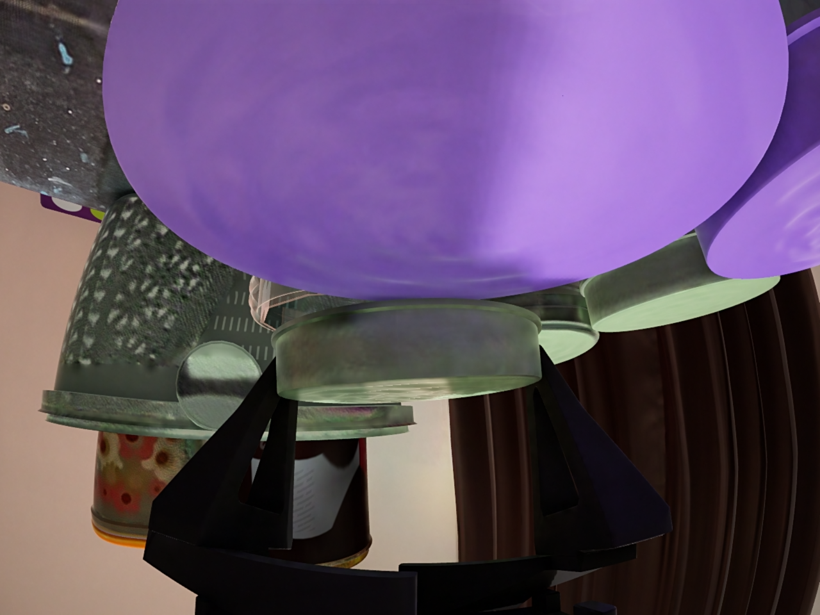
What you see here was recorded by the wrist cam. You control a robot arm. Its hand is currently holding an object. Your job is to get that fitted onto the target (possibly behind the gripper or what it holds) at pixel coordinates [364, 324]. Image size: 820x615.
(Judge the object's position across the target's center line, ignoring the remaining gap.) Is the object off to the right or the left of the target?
It's off to the right.

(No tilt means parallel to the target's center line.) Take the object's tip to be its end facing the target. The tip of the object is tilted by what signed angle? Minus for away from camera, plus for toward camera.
-2°

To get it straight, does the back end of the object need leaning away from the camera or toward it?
Away from the camera

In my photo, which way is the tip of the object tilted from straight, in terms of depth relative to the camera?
Away from the camera

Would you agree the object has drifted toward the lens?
Yes

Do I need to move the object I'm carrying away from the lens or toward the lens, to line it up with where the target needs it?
I need to move it away from the lens.

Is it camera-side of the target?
Yes.
